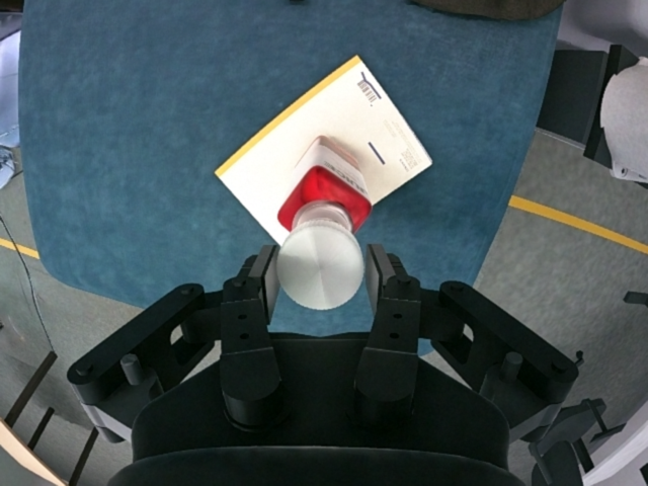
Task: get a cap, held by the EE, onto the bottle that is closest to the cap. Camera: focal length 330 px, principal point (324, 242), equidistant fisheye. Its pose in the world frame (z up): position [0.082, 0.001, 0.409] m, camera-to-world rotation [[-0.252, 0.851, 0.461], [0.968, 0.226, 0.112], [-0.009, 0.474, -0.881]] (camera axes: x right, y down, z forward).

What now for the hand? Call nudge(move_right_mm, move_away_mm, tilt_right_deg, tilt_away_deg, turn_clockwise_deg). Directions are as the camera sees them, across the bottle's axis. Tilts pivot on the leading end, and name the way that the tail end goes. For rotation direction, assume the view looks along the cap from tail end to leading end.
nudge(0.4, 8.6, 1, 16, 0)
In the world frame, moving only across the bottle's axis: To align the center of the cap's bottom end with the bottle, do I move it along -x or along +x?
+x
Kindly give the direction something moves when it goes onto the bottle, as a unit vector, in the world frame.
[0.00, 0.00, -1.00]
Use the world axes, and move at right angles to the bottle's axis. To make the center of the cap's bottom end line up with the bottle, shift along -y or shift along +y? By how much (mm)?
2 mm +y
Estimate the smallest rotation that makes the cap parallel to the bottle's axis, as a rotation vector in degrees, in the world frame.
[-4, 15, 0]
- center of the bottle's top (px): (322, 243)
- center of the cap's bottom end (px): (321, 259)
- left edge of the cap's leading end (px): (280, 257)
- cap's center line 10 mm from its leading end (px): (320, 264)
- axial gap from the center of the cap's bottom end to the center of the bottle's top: 32 mm
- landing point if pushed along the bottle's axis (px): (322, 230)
